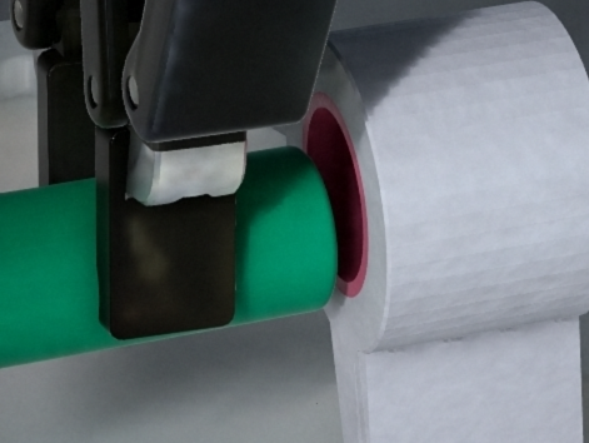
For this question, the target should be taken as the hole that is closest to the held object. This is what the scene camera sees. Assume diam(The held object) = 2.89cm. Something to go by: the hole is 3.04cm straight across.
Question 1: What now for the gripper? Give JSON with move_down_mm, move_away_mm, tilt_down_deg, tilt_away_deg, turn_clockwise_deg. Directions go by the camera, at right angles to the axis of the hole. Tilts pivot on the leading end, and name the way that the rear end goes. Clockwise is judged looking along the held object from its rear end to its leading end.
{"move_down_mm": -4.7, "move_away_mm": -4.2, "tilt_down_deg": 0, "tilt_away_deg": 4, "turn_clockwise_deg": 0}
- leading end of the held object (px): [308, 227]
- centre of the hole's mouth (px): [334, 194]
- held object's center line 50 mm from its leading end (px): [30, 274]
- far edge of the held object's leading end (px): [281, 231]
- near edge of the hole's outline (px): [359, 190]
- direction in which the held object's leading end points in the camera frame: [0.91, -0.16, 0.38]
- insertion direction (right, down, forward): [0.94, -0.16, 0.31]
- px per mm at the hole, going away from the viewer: 1.6
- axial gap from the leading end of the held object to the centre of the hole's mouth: 4.3 mm
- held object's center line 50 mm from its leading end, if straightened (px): [26, 274]
